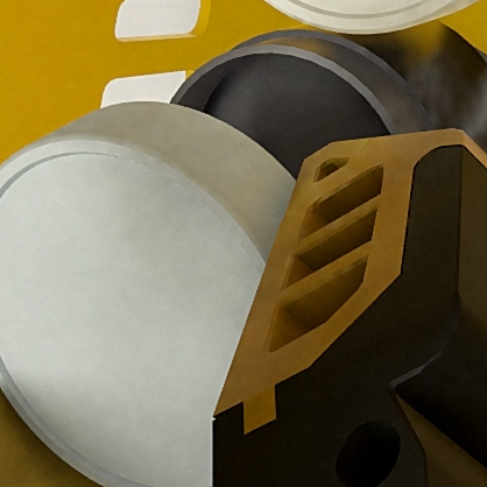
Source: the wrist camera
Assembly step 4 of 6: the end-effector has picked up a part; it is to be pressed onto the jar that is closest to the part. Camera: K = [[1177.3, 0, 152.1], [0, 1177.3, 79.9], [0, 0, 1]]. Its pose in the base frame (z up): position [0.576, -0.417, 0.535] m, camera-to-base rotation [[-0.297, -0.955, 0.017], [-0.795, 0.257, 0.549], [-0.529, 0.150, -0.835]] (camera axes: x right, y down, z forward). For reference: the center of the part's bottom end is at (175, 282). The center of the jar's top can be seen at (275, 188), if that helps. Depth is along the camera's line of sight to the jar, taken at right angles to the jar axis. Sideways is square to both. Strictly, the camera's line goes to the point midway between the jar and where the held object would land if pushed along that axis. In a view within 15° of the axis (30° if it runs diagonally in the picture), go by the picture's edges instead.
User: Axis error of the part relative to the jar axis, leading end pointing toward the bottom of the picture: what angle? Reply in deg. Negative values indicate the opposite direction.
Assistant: -6.1
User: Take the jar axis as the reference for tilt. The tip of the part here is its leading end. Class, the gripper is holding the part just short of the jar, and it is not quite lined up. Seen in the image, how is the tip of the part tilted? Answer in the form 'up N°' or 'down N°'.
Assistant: up 6.1°
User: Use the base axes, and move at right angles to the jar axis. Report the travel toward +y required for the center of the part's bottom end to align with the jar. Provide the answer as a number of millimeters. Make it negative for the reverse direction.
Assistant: -1.3
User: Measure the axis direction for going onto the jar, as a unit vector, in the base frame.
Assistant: [0.00, 0.00, -1.00]
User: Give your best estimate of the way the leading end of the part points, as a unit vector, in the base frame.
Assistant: [0.12, -0.05, -0.99]
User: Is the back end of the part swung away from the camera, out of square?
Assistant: Yes
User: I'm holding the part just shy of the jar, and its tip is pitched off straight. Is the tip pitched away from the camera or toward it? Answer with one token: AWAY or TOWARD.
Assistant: TOWARD
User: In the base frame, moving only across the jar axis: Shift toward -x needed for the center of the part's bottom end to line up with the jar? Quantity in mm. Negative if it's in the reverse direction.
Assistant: -5.7
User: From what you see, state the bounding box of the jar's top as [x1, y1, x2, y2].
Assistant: [152, 45, 415, 328]
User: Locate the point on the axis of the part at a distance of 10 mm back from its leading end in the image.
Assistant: (138, 312)
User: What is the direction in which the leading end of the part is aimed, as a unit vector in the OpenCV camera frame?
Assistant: [0.53, -0.28, 0.80]
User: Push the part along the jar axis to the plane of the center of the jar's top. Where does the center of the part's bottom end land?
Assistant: (279, 222)
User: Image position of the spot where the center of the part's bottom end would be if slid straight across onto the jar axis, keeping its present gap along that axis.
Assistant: (171, 242)
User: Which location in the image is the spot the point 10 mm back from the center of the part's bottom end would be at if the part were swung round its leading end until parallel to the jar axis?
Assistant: (137, 303)
